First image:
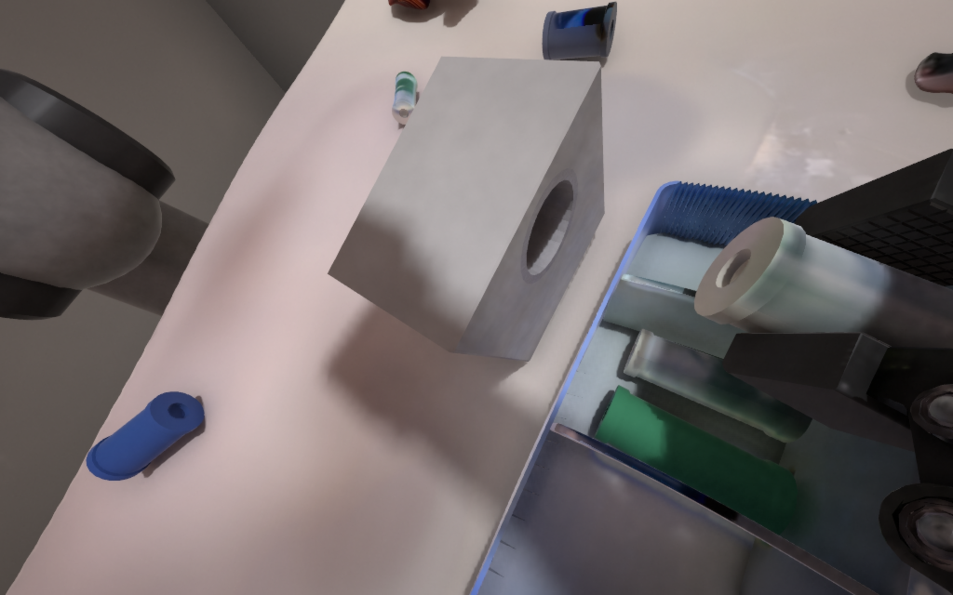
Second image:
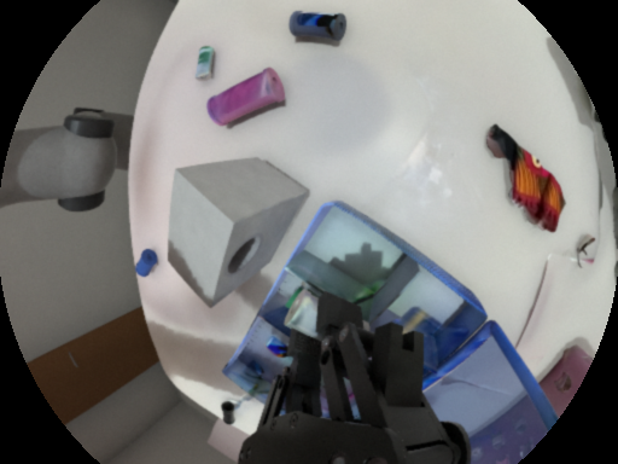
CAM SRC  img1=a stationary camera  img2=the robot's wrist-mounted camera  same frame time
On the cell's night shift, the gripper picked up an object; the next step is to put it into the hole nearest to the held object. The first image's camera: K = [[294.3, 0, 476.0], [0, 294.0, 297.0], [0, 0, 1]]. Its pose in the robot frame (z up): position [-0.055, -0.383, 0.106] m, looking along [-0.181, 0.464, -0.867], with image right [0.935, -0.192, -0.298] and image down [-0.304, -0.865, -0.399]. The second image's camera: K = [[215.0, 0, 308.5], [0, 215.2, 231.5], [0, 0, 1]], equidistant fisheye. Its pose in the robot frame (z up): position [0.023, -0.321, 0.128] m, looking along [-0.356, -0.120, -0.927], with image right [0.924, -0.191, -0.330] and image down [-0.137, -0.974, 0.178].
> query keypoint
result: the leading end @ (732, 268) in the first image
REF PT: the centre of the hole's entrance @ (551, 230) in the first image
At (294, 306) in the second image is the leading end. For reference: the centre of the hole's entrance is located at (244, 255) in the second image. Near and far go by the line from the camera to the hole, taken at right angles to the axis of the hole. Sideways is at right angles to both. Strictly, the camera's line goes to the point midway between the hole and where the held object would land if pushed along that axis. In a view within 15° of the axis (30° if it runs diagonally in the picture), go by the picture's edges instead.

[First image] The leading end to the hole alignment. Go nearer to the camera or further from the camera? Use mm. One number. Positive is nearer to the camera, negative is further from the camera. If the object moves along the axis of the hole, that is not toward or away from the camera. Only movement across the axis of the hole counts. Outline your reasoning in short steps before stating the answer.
The first image: leading end at (732, 268), hole at (551, 230)
The second image: leading end at (294, 306), hole at (244, 255)
Let g be the gap along the axis, d the offset away from the first image's camera, and s the offset downward in the first image
s ≈ -3.4 mm
In the first image it looks 31.6 mm out along the axis: 0.94 g + 0.33 d + 0.01 s = 31.6
In the second image it looks 3.3 mm across the axis (down is positive): -0.93 d + 0.36 s = 3.3
Solving: g = 35.4 mm, d = -4.9 mm
Answer: -4.9

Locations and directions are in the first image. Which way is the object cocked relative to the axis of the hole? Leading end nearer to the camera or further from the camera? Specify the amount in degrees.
Nearer, 13°

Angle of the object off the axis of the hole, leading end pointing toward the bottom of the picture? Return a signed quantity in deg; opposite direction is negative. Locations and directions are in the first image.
-7
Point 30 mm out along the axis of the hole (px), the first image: (687, 274)
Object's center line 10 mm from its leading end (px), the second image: (313, 316)
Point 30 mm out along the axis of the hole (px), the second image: (290, 294)
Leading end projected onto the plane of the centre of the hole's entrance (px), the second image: (237, 258)
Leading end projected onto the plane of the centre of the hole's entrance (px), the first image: (549, 214)
